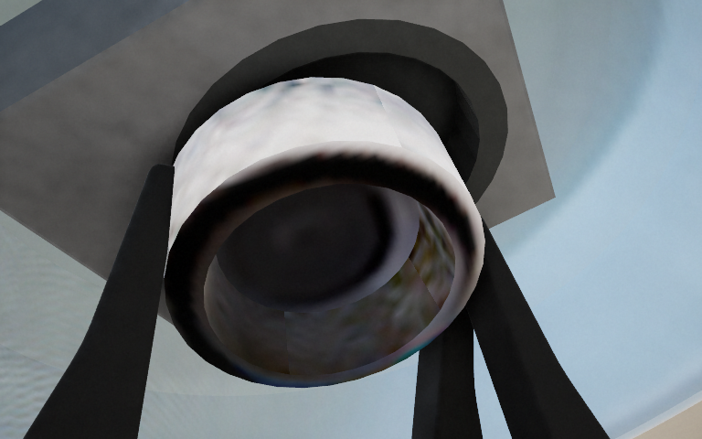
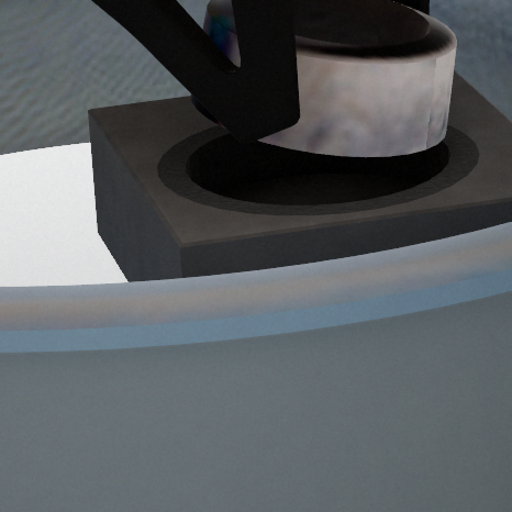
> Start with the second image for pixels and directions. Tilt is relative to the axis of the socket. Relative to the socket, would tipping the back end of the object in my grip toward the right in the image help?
No
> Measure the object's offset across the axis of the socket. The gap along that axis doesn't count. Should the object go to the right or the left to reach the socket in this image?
The left
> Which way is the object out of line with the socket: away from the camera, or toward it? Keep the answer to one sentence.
It is out of line away from the camera.
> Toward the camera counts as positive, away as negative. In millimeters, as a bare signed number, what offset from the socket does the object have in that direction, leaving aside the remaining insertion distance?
-8.5
